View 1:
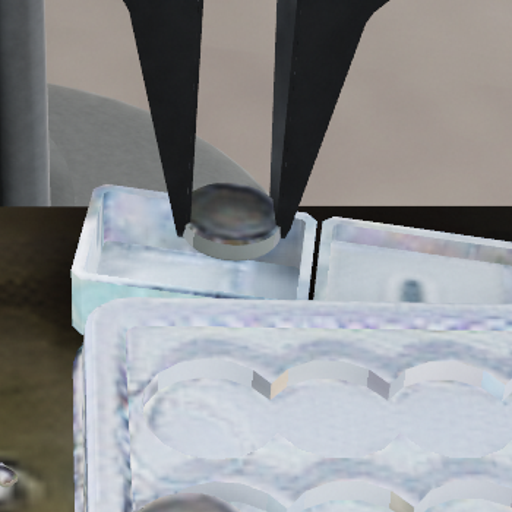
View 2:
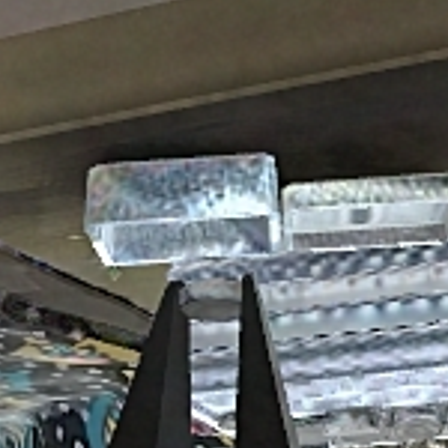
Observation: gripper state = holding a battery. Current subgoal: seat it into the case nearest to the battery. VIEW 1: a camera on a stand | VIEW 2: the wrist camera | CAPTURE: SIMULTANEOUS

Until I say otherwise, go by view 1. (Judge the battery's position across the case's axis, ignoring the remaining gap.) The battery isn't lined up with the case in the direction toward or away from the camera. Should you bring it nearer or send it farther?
Farther
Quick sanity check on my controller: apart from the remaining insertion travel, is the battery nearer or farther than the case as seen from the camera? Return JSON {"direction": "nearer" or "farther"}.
{"direction": "nearer"}
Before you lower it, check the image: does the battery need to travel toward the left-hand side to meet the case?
Yes
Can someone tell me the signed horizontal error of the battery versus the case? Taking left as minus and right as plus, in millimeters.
+3.6 mm
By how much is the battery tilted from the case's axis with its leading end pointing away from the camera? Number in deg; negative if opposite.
-2
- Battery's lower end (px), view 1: (230, 233)
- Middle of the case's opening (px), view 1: (198, 245)
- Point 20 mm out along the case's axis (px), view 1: (206, 99)
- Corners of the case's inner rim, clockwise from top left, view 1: (104, 190), (306, 219), (296, 302), (82, 272)
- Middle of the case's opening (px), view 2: (187, 240)
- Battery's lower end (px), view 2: (217, 288)
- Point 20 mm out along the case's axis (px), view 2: (188, 393)
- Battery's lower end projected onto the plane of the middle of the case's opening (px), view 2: (215, 248)
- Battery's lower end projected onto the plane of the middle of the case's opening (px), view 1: (227, 273)
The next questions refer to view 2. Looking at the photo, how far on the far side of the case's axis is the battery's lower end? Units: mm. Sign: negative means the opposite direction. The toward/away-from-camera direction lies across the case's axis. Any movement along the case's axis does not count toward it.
4.0
